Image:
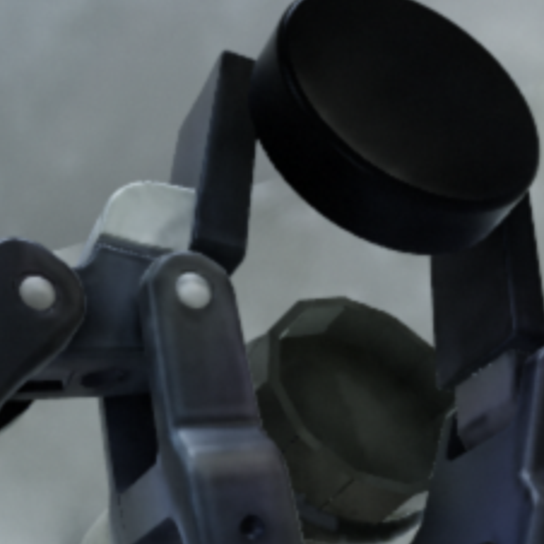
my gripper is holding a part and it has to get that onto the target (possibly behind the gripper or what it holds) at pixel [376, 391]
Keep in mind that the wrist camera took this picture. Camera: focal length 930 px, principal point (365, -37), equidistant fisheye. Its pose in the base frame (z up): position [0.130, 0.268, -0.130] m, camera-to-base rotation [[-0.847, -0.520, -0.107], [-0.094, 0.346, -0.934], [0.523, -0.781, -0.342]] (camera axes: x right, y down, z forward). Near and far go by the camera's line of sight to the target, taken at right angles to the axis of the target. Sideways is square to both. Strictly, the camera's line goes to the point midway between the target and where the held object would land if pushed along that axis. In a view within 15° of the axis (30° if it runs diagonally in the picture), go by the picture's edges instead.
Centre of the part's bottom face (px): (380, 135)
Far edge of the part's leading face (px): (438, 80)
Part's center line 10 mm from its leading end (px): (412, 93)
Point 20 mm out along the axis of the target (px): (447, 317)
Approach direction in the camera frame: [-0.52, 0.78, 0.34]

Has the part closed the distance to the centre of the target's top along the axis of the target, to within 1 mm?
No
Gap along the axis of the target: 30.7 mm
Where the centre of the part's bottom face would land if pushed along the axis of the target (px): (285, 259)

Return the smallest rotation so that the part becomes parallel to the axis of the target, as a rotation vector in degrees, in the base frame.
[9, -2, 0]

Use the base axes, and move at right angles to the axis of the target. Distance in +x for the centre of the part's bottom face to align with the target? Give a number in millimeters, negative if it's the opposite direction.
-20.4

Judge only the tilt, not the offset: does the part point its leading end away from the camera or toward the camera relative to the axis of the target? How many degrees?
Away, 10°

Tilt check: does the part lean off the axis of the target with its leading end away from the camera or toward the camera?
Away

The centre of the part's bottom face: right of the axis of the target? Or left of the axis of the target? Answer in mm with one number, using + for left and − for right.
25.8

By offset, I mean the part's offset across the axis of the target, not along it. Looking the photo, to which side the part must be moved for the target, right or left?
Right

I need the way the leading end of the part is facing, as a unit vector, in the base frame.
[-0.04, -0.16, -0.99]

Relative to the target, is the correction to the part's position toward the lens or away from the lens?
Toward the lens

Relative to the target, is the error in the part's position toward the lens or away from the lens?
Away from the lens
